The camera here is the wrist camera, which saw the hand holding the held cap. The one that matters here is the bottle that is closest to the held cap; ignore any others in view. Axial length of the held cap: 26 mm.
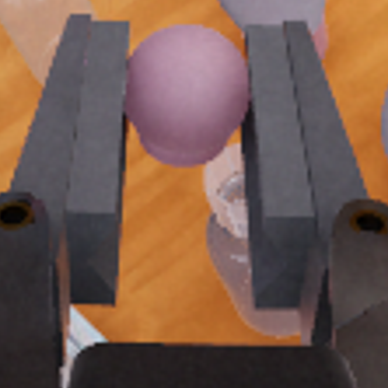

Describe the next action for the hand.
Swing the held cap's rear end 16° left and 4° towards the camera, pivoting on its bottom. Move the held cap 7.8 mm right and 8.9 mm away from the camera. Then slide it straight on.
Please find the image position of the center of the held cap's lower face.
[183, 130]
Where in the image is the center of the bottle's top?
[238, 173]
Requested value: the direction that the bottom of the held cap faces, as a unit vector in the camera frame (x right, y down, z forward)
[-0.03, 0.66, 0.75]
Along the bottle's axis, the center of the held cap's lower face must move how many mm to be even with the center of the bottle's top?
43.2 mm
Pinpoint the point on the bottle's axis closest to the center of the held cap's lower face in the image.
[205, 82]
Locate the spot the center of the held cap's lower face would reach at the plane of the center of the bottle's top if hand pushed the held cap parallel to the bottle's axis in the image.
[220, 215]
